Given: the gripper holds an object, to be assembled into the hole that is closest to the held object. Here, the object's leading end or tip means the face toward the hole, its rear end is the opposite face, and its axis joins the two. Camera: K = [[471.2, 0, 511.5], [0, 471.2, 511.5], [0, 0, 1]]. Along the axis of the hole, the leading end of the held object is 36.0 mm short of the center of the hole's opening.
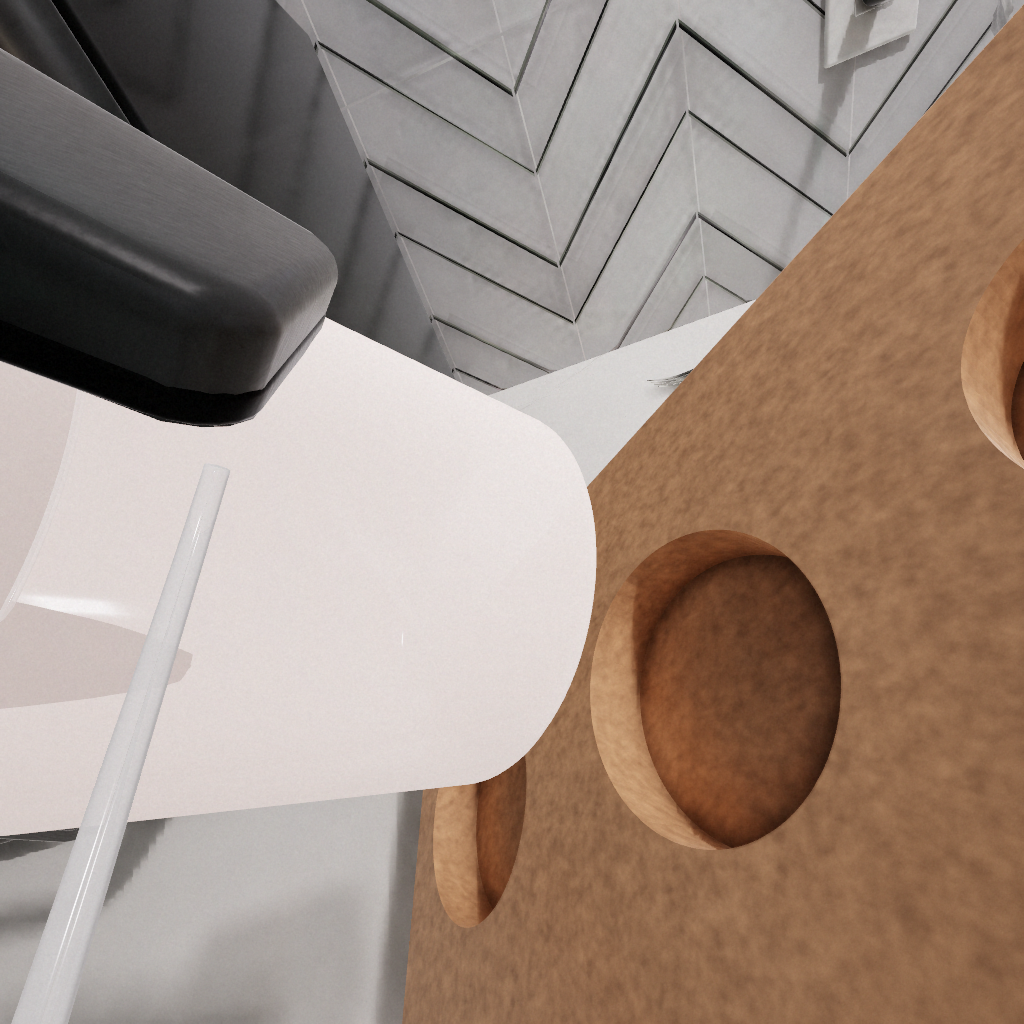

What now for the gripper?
Swing the object's rear end 7° toward the top of the picture and 8° further from the camera, pivoting on its leading end. Move the object 2.2 mm toward the bottom of the picture. Then guide it straight in.
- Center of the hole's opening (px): (683, 668)
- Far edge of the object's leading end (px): (425, 570)
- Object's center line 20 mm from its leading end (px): (330, 557)
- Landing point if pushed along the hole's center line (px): (686, 654)
